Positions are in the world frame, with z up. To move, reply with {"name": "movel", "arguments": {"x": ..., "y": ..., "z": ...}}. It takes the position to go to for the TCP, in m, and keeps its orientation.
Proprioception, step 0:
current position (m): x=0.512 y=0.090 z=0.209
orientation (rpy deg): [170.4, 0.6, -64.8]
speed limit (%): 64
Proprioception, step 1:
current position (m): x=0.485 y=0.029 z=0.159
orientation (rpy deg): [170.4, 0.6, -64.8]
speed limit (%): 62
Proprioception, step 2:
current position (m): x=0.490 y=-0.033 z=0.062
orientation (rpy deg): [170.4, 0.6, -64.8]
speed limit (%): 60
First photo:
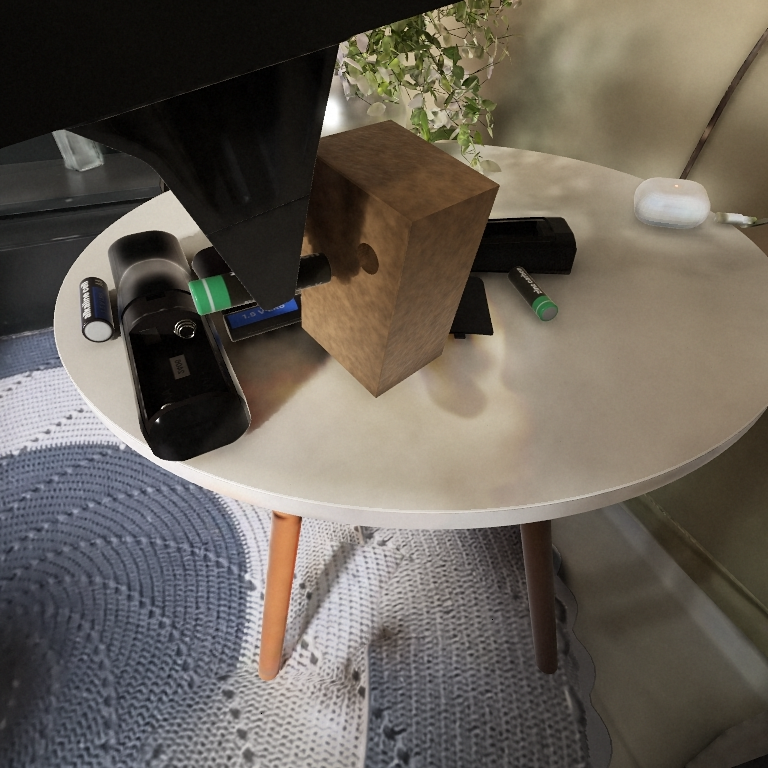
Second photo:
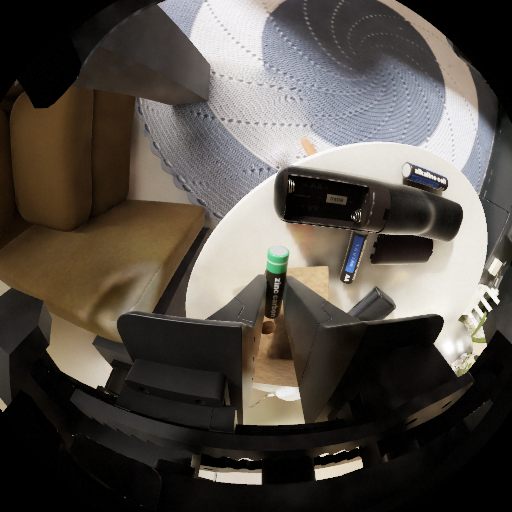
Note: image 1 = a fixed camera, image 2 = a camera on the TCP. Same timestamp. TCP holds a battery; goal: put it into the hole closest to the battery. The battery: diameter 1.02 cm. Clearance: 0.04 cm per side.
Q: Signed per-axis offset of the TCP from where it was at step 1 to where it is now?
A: x=0.005 y=-0.062 z=-0.097
